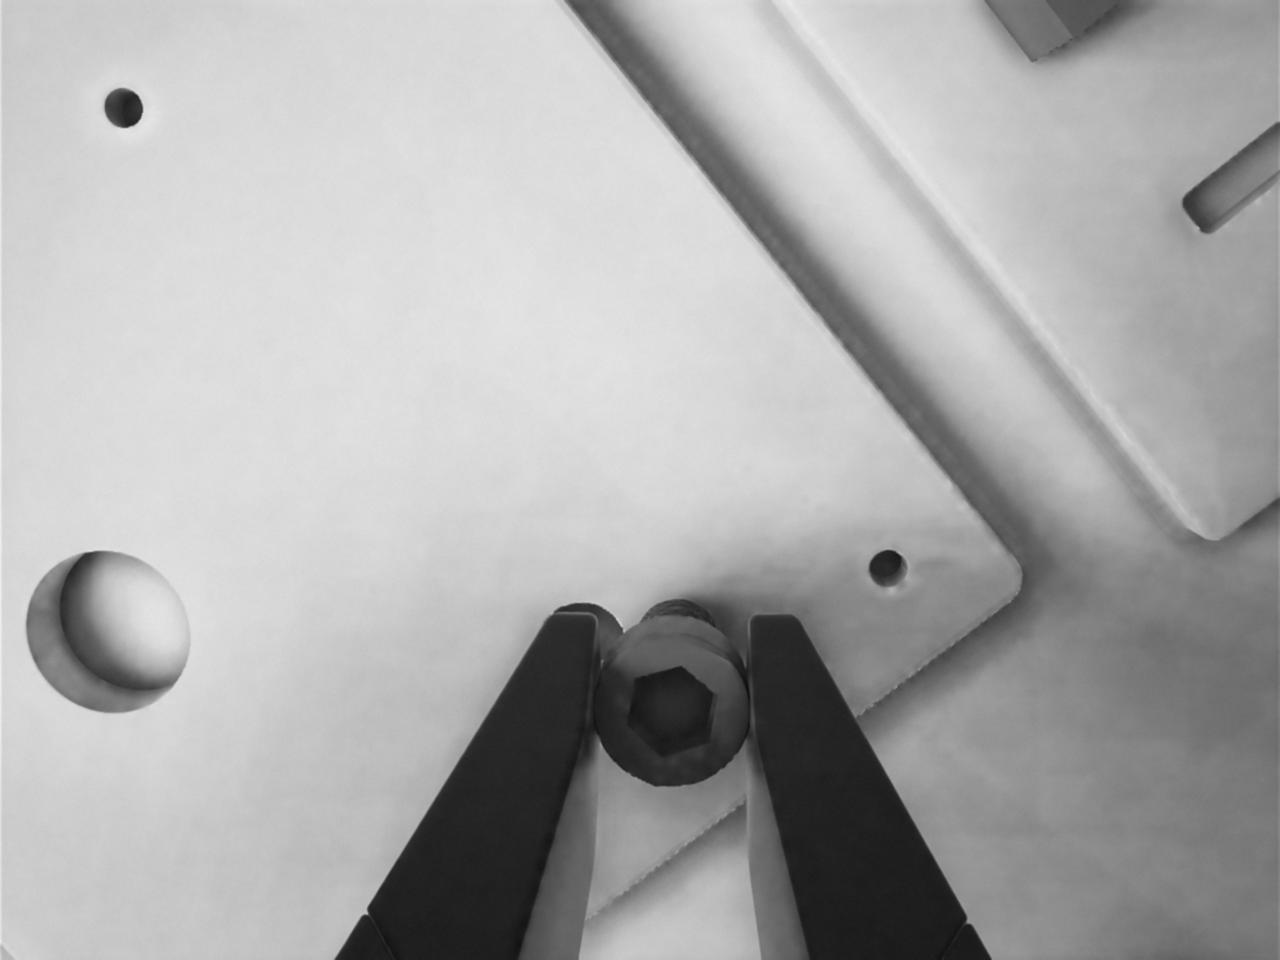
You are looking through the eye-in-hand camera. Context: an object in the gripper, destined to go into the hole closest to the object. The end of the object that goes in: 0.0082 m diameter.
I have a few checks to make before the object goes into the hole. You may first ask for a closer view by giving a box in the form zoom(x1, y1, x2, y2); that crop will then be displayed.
zoom(450, 440, 970, 960)
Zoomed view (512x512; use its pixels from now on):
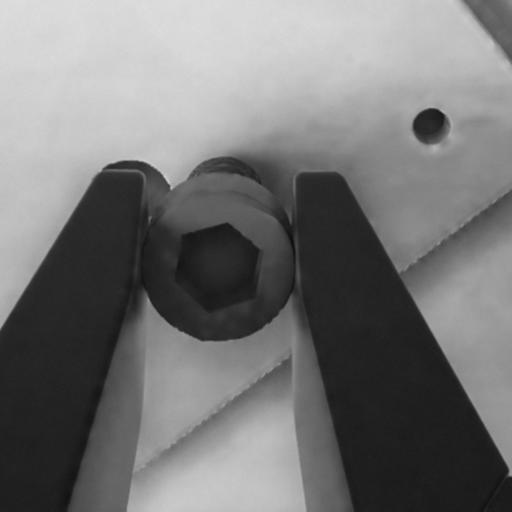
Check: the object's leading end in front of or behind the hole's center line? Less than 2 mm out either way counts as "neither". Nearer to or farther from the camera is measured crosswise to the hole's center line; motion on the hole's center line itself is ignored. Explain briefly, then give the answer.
Leading end at [223, 195], hole at [130, 202]
Gap along the axis ≈ 0.5 mm
Pushed straight in, it lands at [223, 194]
Its miss has a component of 28.8 px toward the viewer
Scale that way ≈ 9.38 px/mm
Offset = 28.8 / 9.38 = 3.1 mm
Answer: in front
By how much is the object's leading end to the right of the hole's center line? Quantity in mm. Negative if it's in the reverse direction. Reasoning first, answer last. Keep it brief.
Leading end at [223, 195], hole at [130, 202]
Gap along the axis ≈ 0.5 mm
Pushed straight in, it lands at [223, 194]
Its miss has a component of 89.5 px to the right
Scale that way ≈ 9.7 px/mm
Offset = 89.5 / 9.7 = 9.2 mm
Answer: 9.2
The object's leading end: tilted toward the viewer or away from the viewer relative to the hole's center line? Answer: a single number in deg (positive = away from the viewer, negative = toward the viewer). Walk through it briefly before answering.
If it were straight, the object would be seen about 16° from end-on
It's seen about 12° from end-on
Its back end leans 16 - 12 = 4° toward the viewer, so its leading end points away from the viewer
Answer: 4
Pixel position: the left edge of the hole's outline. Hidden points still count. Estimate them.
[87, 193]
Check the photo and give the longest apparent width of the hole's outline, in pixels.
86
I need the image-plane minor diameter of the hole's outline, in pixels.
82
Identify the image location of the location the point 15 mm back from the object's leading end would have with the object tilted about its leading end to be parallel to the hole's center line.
[218, 239]
